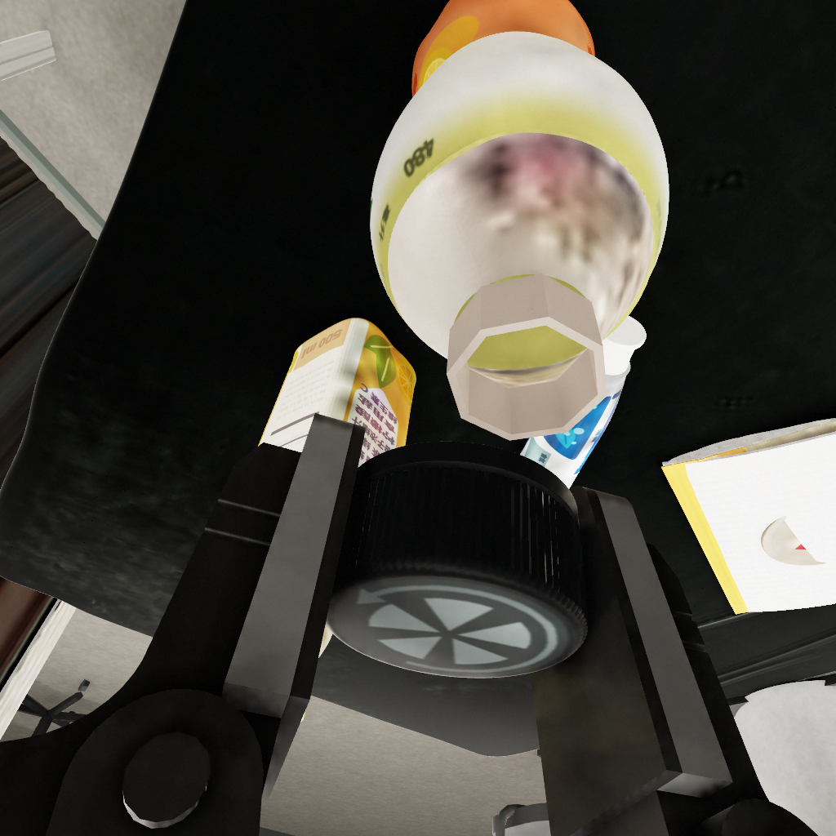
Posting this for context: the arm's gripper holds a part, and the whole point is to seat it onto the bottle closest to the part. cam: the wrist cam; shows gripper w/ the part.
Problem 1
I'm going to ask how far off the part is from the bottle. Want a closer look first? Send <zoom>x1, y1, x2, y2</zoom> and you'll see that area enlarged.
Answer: <zoom>280, 300, 730, 750</zoom>
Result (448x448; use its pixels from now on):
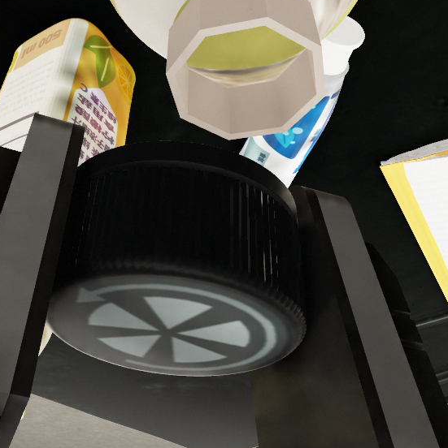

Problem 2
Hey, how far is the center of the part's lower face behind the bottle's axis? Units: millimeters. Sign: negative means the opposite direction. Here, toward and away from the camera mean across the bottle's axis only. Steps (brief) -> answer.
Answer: Leading end at (176, 215), bottle at (246, 85)
Gap along the axis ≈ 23.7 mm
Pushed straight on, it lands at (181, 100)
Its miss has a component of 13.8 px away from the viewer
Scale that way ≈ 4.63 px/mm
Offset = 13.8 / 4.63 = 3.0 mm
Answer: 3.0

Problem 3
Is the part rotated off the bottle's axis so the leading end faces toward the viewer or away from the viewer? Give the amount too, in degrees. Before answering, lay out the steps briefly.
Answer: If it were straight, the part would be seen about 53° from end-on
It's seen about 57° from end-on
Its rear end leans 57 - 53 = 4° away from the viewer, so its leading end points toward the viewer
Answer: toward, 4 degrees

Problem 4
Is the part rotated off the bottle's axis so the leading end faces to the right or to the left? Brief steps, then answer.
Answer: Leading end at (176, 215)
10 mm back along its center line: (171, 283)
If it were straight, that would be at (173, 281)
The difference has a component of 2.3 px to the left
At about 8.09 px/mm, that's 2.3 / 8.09 = 0.3 mm
Its rear end leans asin(0.3 / 10) = 2° that way, so its leading end points to the right
Answer: right

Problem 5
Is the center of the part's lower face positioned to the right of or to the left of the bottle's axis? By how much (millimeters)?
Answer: left, 10.5 mm

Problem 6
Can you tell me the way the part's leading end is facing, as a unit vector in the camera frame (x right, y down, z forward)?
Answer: [0.11, -0.73, 0.67]

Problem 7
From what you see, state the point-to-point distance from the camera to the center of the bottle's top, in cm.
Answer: 9.2 cm
